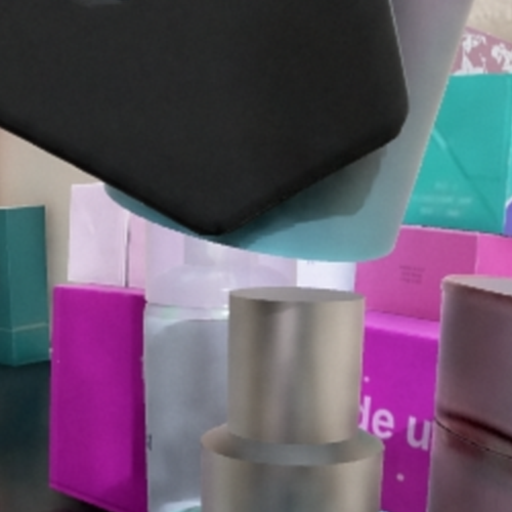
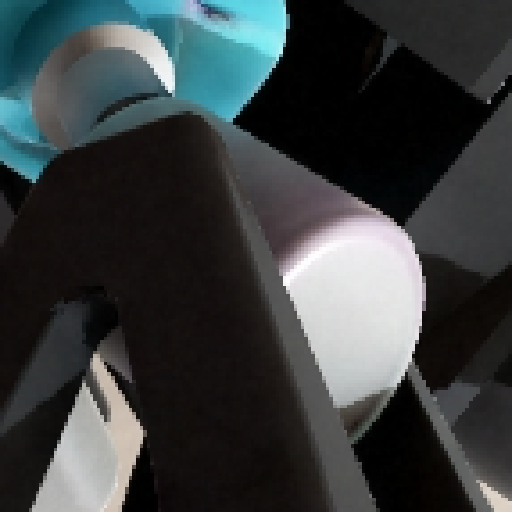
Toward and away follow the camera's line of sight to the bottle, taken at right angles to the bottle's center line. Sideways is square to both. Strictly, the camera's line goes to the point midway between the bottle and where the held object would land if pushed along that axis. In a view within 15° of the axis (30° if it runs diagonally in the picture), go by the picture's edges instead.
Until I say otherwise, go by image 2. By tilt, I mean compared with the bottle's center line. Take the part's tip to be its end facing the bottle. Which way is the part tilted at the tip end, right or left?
Left
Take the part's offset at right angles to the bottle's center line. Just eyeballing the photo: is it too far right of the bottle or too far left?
It's too far left.
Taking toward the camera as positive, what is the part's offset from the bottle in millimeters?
-1.8 mm
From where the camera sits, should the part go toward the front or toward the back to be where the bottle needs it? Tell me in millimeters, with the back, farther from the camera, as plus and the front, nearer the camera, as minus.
-1.8 mm
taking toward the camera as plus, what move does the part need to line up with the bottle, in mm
+1.8 mm
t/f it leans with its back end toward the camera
false
